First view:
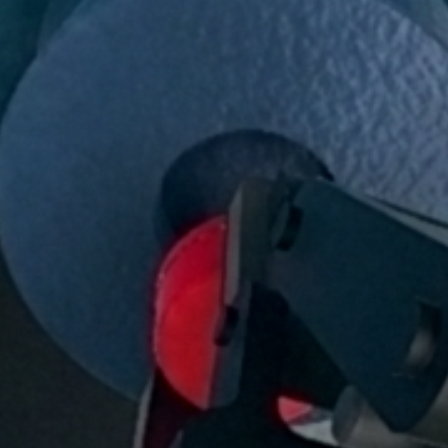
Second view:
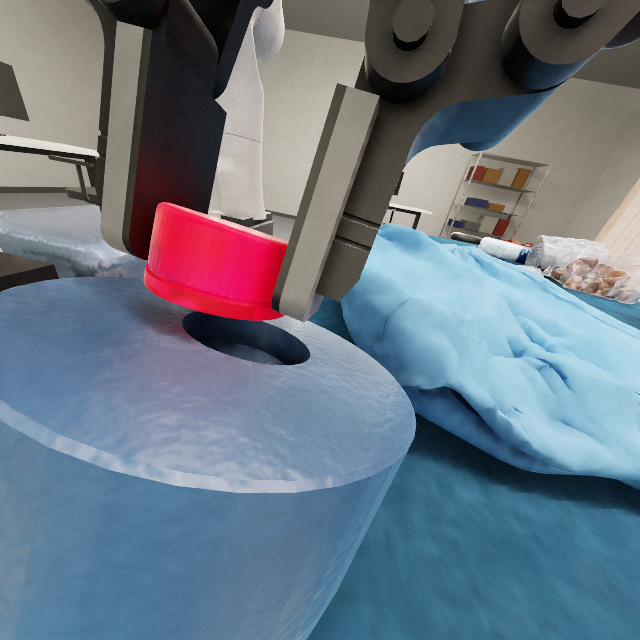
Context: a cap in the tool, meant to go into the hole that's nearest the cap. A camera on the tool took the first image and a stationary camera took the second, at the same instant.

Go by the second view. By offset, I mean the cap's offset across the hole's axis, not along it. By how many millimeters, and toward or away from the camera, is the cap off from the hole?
1.2 mm toward the camera.
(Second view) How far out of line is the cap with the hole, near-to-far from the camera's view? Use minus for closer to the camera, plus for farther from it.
-1.2 mm
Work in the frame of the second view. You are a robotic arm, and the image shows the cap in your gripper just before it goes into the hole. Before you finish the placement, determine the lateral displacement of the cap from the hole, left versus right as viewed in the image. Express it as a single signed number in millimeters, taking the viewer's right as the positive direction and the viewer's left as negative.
-9.2 mm
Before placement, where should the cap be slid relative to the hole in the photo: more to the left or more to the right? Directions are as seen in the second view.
It should be slid more to the right.
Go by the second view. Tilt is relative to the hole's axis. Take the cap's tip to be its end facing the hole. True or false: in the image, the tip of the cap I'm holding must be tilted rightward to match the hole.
False
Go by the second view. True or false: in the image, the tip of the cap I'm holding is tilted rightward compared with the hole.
True
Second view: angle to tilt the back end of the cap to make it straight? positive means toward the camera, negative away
-5°
